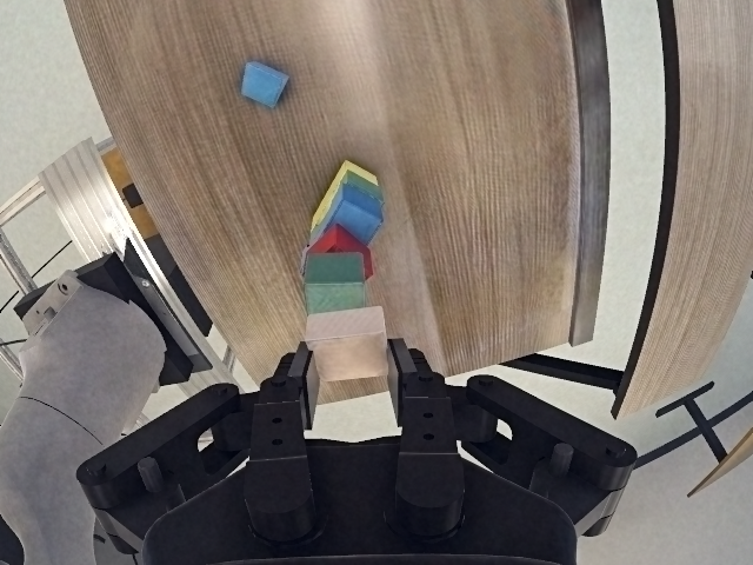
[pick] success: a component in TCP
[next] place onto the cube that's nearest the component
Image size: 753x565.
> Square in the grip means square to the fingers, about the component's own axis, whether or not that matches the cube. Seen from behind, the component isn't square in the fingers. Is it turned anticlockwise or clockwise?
anticlockwise

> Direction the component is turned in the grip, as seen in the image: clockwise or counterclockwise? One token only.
counterclockwise

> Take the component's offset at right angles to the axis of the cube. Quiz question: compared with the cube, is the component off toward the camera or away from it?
Toward it

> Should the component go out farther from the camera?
Yes

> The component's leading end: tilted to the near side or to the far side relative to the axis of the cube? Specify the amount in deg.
6° to the near side

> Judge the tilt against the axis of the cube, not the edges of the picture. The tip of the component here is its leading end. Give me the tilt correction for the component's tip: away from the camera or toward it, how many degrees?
Away from the camera, 6°

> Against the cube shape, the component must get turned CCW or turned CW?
CW

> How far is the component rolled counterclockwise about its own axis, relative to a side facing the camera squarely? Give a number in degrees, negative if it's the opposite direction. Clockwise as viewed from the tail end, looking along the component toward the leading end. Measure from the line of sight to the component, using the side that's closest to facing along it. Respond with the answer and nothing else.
+9

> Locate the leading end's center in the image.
x=349, y=332

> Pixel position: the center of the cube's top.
x=335, y=306

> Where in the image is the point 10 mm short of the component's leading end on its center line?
x=350, y=350

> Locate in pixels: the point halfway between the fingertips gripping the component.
x=352, y=366

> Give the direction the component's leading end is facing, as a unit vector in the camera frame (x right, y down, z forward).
[-0.06, -0.66, 0.75]

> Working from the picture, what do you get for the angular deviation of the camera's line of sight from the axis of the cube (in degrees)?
39

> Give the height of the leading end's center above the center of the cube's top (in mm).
28

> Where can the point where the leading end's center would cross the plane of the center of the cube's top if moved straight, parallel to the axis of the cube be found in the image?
x=348, y=293

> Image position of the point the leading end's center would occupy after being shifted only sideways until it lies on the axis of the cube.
x=335, y=346

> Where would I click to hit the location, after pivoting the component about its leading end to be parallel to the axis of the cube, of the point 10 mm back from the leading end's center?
x=350, y=348

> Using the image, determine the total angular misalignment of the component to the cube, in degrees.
6
